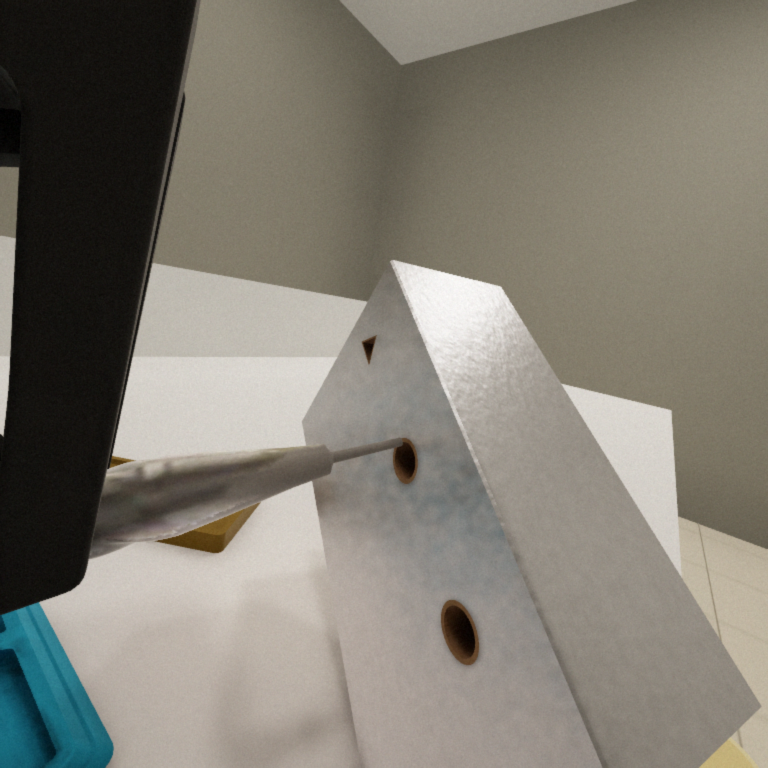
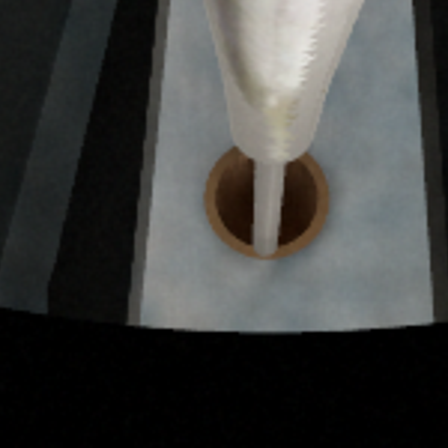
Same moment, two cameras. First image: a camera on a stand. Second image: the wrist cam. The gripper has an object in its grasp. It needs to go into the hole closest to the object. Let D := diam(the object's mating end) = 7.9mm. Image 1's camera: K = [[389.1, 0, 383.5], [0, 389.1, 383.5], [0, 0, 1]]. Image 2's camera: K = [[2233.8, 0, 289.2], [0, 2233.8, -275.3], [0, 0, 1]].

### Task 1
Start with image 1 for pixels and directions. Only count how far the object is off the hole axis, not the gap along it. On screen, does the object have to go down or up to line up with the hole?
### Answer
Down
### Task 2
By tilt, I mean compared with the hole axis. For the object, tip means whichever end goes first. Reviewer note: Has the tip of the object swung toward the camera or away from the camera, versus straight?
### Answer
The tip has swung 5° toward the camera.
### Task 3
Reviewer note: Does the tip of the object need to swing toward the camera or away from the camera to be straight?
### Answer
The tip needs to swing 5° away from the camera.
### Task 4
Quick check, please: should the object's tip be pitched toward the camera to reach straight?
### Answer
No
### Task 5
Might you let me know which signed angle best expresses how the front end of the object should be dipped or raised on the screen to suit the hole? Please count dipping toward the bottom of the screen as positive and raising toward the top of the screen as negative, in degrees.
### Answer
+10°
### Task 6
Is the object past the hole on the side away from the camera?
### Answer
No
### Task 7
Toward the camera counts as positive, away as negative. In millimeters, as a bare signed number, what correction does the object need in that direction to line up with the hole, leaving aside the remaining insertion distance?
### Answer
-2.1
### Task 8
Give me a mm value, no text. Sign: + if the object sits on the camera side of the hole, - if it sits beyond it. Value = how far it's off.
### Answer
2.1
